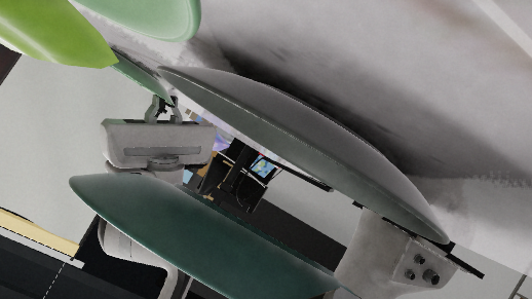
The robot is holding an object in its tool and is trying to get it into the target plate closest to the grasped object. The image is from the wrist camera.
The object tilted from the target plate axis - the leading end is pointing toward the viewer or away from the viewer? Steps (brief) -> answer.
If it were straight, the object would be seen about 98° from end-on
It's seen about 90° from end-on
Its rear end leans 98 - 90 = 8° toward the viewer, so its leading end points away from the viewer
Answer: away

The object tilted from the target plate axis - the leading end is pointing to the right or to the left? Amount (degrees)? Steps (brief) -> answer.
Leading end at (255, 227)
20 mm back along its center line: (236, 260)
If it were straight, that would be at (236, 259)
The difference has a component of 0.7 px to the right
At about 1.87 px/mm, that's 0.7 / 1.87 = 0.4 mm
Its rear end leans asin(0.4 / 20) = 1° that way, so its leading end points to the left
Answer: left, 1°

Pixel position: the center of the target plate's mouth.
(299, 160)

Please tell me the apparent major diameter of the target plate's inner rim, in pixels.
326 px

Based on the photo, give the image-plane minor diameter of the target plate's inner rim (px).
23 px

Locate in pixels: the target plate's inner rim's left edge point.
(169, 82)

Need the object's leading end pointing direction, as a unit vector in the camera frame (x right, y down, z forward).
[0.49, -0.86, 0.12]

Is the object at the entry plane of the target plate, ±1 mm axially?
no

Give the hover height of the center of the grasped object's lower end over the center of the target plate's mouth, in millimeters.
44.3 mm

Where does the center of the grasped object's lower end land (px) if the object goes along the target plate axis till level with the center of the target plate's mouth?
(298, 157)

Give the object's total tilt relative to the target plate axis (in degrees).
8°
